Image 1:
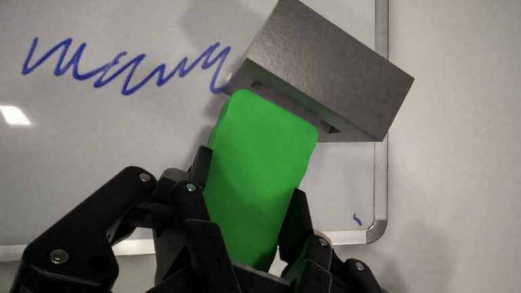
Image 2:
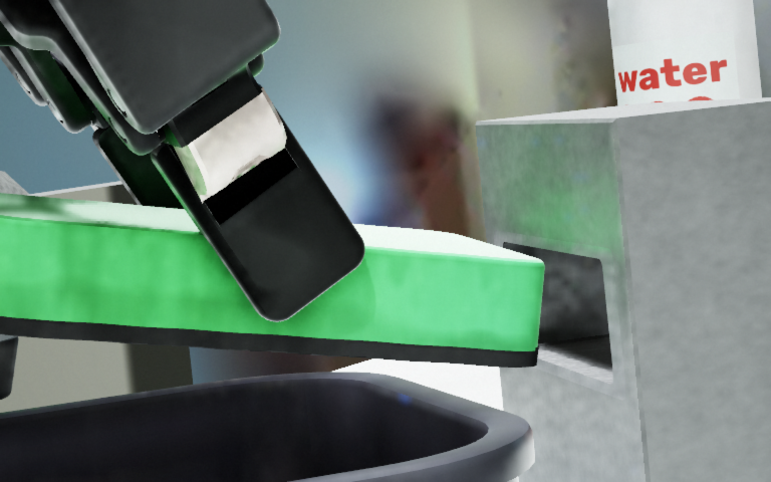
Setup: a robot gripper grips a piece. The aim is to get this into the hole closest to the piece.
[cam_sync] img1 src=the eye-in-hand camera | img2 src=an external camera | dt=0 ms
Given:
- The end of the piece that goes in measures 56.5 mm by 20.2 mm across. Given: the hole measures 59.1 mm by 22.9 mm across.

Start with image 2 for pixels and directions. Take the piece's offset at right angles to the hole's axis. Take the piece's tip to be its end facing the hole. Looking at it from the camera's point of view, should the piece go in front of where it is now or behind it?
front
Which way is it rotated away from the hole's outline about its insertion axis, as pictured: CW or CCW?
CW
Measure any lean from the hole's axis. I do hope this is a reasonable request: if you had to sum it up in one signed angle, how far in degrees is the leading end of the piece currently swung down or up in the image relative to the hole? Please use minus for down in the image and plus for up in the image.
-11°
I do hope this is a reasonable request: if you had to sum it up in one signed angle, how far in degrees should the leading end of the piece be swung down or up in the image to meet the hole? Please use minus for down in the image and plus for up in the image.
+11°
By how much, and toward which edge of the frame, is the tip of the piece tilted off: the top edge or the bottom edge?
11° toward the bottom edge
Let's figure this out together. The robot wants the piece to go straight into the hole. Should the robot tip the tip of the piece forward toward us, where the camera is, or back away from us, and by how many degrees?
Forward toward us, 6 degrees.
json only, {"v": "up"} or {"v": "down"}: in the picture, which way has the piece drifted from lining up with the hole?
{"v": "up"}
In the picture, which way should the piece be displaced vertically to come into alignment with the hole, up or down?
Down
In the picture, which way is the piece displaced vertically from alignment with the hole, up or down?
Up
